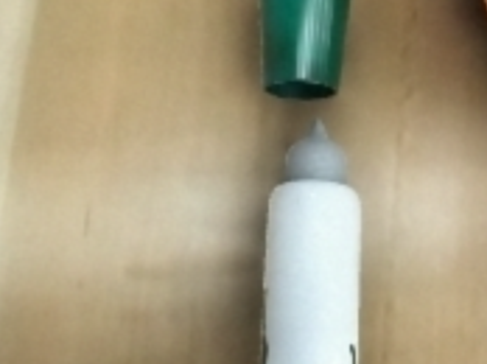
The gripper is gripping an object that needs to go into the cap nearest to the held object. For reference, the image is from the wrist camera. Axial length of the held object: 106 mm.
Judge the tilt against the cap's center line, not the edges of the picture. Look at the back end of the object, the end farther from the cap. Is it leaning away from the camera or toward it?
Toward it

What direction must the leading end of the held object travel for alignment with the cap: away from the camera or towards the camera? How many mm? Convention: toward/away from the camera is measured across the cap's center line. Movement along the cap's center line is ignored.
Unclear from this view: somewhere between 7.0 mm towards and 3.0 mm away. I'd look again from closer, or from another side.

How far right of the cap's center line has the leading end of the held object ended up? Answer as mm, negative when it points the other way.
3.5

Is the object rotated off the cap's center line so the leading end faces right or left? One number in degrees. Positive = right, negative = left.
0.0
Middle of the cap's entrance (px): [300, 91]
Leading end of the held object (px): [317, 119]
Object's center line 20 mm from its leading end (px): [314, 217]
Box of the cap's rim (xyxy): [265, 82, 336, 99]
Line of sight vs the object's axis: 68.3 degrees
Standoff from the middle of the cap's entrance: 5.7 mm
